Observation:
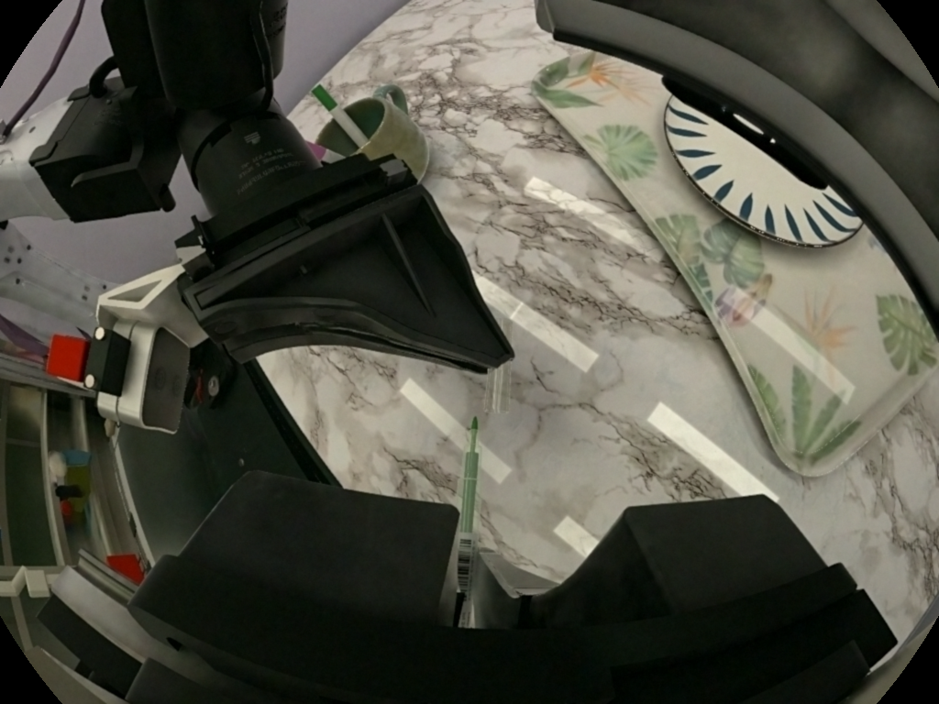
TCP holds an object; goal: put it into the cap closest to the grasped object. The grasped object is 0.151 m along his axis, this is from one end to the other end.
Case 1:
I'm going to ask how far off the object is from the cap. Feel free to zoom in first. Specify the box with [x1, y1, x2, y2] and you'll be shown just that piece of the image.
[440, 380, 550, 490]
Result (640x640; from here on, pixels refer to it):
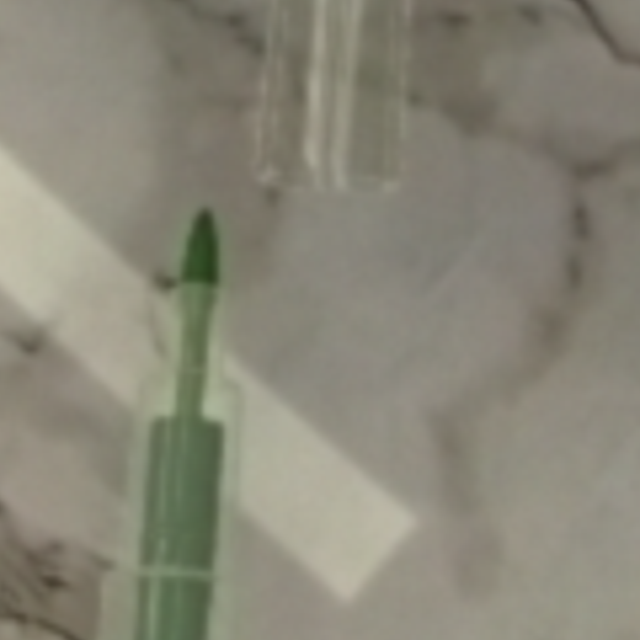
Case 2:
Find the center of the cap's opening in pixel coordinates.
x=326, y=181
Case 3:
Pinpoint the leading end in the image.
x=205, y=207
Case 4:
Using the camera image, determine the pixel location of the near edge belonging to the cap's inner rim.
x=329, y=172
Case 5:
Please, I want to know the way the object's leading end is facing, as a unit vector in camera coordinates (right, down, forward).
[0.08, -0.88, 0.46]
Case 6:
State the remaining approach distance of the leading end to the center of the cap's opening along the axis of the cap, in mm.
2.5 mm
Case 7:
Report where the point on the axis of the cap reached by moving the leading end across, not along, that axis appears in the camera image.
x=324, y=216
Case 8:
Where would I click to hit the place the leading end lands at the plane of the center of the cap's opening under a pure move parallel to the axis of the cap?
x=208, y=173
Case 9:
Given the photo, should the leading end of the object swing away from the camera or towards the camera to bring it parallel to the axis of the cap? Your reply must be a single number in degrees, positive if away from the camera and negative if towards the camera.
-10
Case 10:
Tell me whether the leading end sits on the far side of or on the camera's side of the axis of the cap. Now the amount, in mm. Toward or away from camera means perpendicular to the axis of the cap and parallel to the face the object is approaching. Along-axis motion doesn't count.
Hard to tell from this view: somewhere between 2.0 mm to the camera's side and 9.0 mm to the far side. I'd look again from closer, or from another side.
